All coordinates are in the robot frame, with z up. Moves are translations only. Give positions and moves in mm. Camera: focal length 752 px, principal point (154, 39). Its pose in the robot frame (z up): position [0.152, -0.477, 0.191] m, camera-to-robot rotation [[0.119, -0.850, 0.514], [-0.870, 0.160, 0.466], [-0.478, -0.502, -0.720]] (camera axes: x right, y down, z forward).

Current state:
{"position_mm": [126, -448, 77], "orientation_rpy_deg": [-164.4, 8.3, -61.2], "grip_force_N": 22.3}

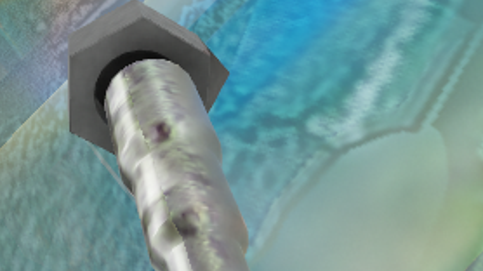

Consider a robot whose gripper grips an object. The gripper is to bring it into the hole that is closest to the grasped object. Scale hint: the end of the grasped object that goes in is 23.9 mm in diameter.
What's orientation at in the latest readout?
[-164.4, 8.3, -61.2]

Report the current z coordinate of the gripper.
77
